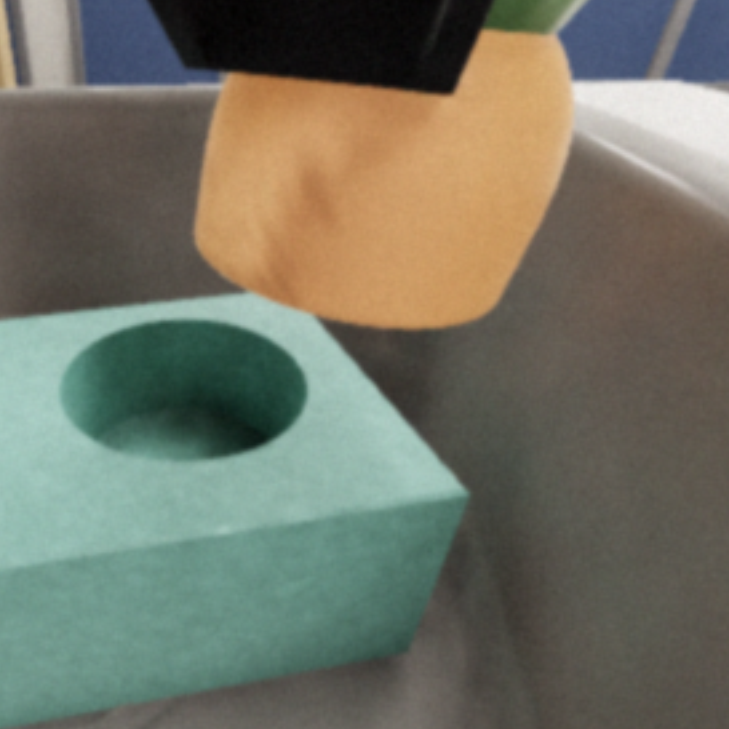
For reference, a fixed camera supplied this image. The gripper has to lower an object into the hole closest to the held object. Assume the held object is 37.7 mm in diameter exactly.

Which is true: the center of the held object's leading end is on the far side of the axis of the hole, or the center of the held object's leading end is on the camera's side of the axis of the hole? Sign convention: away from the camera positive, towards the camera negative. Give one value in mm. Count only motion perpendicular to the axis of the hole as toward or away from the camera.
-4.7

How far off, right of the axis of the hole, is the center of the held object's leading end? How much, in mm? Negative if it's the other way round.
21.1

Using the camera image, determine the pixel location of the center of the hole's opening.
(181, 377)

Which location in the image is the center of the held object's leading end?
(337, 253)

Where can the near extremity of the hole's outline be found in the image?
(161, 462)

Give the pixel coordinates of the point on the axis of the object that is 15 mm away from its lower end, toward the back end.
(375, 131)

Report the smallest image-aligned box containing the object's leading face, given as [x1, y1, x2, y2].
[193, 200, 496, 332]

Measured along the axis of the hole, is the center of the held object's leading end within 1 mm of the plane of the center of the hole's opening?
No

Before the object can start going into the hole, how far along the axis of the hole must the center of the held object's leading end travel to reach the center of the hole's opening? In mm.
24.7 mm

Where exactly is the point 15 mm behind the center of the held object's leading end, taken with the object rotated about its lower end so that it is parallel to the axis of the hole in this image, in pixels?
(357, 129)

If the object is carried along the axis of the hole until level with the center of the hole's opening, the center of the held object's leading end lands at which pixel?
(313, 405)
